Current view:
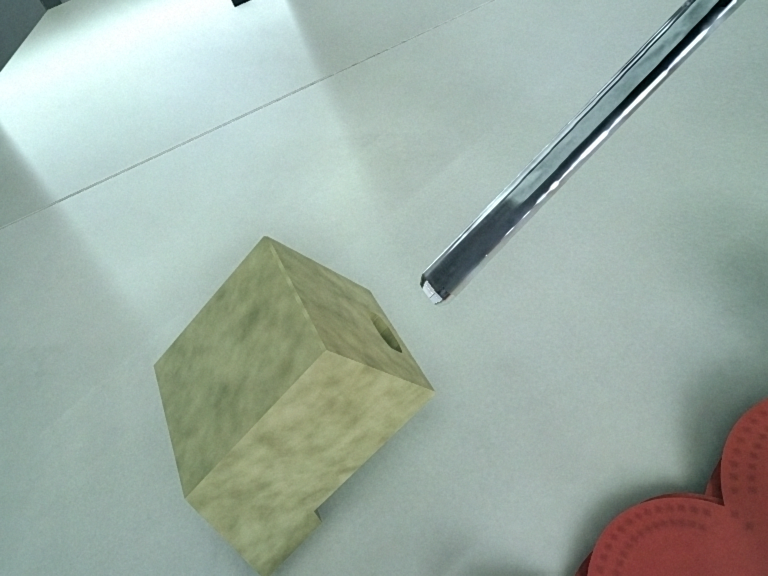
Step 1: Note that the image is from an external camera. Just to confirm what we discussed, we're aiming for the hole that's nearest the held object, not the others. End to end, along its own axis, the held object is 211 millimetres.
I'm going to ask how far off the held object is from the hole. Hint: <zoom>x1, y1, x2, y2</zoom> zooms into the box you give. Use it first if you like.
<zoom>340, 190, 550, 400</zoom>
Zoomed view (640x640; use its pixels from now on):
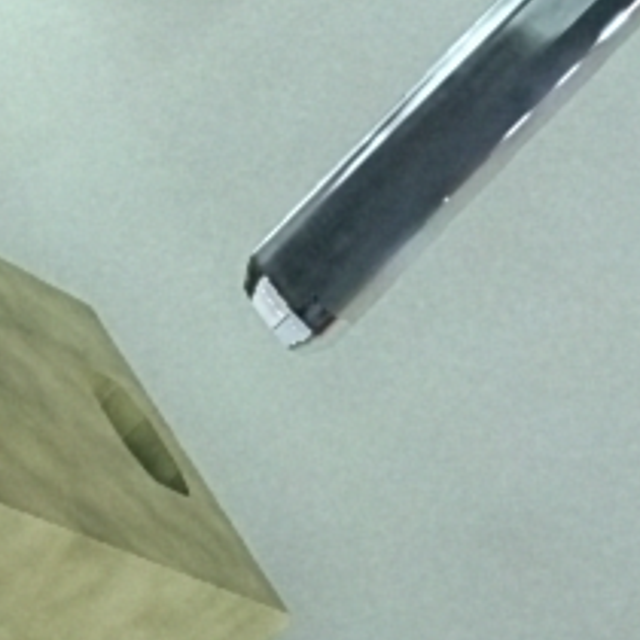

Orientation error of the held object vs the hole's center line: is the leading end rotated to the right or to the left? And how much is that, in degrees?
left, 0.1 degrees
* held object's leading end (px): (270, 320)
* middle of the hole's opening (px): (135, 429)
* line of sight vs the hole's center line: 73.1 degrees
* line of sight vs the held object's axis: 78.0 degrees
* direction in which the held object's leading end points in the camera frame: [-0.67, 0.70, 0.25]

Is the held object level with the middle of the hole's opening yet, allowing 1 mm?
no
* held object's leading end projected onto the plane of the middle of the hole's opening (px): (152, 441)
